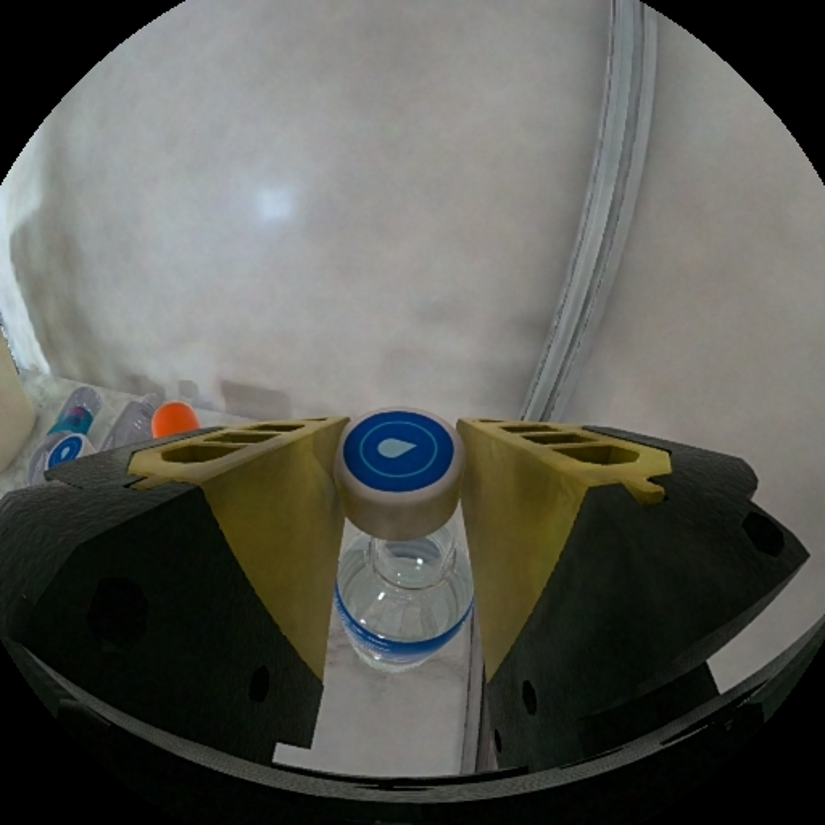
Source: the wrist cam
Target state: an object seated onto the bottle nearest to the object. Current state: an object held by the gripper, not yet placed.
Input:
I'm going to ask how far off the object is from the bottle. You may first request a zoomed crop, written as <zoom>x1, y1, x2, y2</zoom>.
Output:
<zoom>280, 410, 520, 650</zoom>
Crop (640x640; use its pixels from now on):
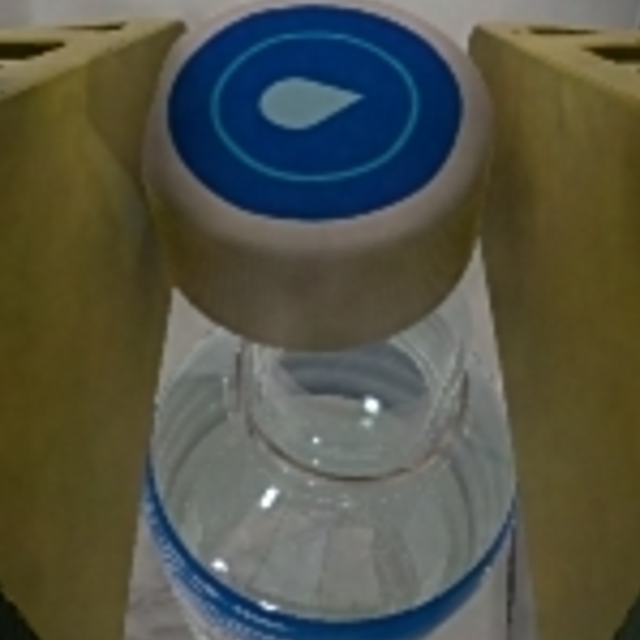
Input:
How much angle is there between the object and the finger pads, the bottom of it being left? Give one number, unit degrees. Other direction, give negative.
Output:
+1
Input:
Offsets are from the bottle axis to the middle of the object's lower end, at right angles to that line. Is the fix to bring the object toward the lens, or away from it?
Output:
Away from the lens, 1.9 mm.
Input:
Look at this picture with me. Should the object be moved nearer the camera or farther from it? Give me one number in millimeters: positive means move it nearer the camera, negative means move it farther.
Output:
-1.9 mm
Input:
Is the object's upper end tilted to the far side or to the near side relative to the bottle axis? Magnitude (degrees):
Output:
Near side, 1 degree
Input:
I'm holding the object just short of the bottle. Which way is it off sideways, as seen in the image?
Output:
Left.
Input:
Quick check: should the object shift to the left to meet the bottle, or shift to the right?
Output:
It should shift to the right.
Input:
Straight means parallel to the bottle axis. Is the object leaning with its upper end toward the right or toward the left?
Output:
Its upper end is leaning toward the left.
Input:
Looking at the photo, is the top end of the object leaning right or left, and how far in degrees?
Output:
Left, 4°
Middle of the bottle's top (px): [365, 322]
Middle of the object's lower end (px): [316, 210]
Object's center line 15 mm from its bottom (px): [314, 102]
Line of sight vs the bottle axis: 30 degrees
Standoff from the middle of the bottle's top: 22.7 mm
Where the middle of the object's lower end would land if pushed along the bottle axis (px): [303, 326]
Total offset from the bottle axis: 7.2 mm
